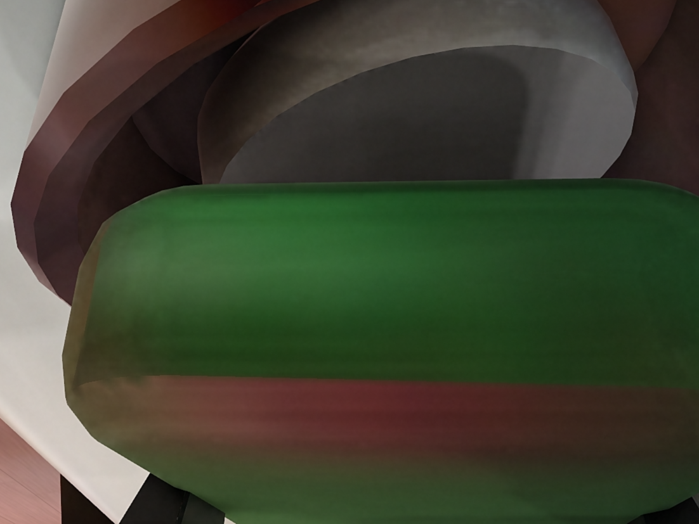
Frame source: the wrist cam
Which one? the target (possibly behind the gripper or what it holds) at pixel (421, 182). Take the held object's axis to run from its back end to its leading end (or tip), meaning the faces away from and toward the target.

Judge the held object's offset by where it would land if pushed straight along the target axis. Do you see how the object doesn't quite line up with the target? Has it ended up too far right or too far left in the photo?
It's ended up too far left.
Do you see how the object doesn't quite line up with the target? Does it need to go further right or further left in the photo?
It needs to go further right.
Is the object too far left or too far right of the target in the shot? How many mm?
Left, 5.6 mm
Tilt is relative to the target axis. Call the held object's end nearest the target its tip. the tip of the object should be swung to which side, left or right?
left
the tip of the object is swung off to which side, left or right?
right
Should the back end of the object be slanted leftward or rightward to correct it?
It should be slanted rightward.
